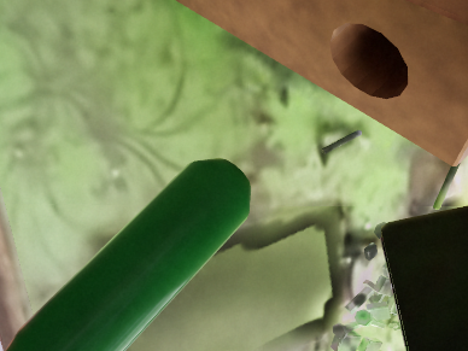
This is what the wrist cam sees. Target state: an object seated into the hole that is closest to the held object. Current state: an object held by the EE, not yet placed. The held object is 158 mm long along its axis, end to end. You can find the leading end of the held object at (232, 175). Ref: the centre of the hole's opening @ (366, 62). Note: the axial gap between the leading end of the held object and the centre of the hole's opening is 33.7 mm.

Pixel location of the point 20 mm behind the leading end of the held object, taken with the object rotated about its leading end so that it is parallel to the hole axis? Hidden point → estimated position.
(163, 238)
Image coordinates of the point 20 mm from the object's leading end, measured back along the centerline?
(168, 239)
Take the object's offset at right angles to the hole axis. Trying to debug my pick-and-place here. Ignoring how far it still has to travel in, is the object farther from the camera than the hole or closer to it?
Farther
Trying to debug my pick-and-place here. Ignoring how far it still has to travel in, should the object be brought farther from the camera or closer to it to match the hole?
Closer
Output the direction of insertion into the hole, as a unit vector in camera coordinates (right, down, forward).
[0.75, -0.67, 0.05]
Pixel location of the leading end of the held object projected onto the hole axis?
(243, 174)
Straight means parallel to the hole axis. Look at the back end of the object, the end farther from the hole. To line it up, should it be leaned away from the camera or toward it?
Away
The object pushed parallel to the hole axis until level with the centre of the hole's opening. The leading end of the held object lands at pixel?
(345, 74)
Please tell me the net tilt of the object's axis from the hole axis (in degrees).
14
